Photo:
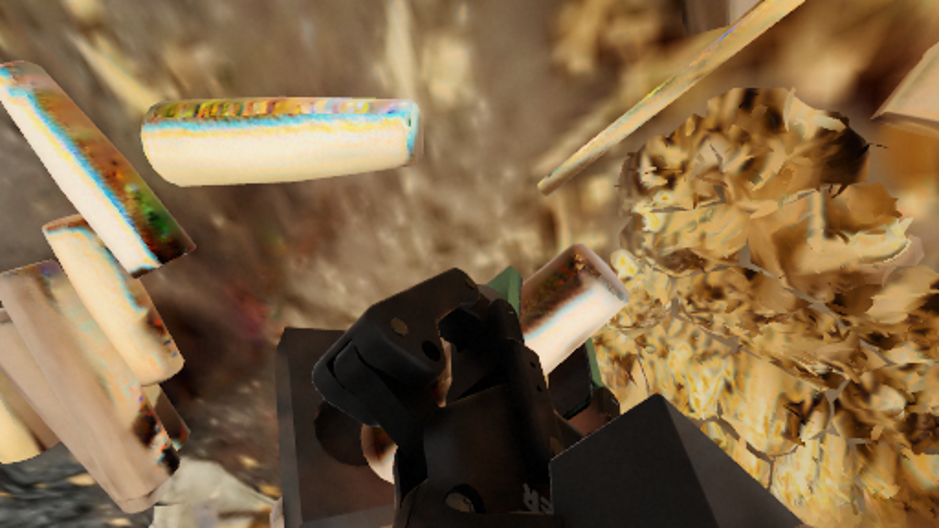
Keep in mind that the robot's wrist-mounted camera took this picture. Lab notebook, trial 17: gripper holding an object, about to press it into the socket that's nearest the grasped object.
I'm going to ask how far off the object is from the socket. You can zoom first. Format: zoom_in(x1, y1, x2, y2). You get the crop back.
zoom_in(190, 98, 620, 528)
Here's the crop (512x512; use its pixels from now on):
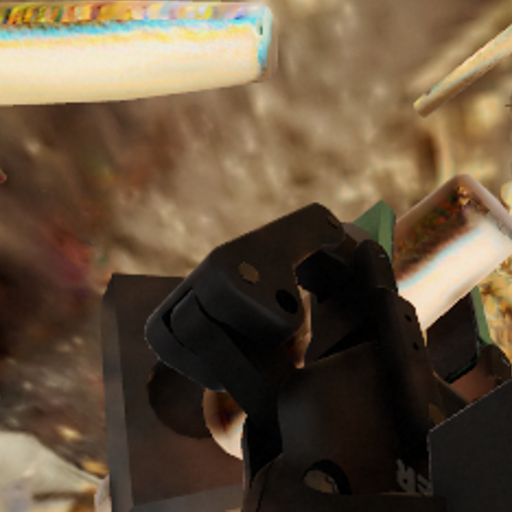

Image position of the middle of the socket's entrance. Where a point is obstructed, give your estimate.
[198, 389]

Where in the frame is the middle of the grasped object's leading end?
[241, 414]

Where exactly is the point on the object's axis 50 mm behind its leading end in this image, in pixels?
[310, 355]

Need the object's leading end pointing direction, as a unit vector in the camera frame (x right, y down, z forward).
[-0.66, 0.66, 0.35]

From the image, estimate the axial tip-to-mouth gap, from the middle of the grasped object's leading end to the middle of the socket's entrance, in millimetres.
11.2 mm

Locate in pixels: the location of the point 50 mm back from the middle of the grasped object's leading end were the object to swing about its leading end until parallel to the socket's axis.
[287, 350]

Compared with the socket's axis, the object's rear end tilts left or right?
right

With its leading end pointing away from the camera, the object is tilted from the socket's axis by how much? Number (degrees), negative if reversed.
-7

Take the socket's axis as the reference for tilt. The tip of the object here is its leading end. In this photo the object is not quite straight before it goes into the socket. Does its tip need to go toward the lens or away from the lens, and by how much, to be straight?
Away from the lens, 7°

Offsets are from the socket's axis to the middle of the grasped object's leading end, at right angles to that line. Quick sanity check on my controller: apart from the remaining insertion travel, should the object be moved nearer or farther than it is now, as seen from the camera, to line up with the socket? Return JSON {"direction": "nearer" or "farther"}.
{"direction": "farther"}

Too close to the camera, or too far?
Too close.

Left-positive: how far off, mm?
-23.6 mm

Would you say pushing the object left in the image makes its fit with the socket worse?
No
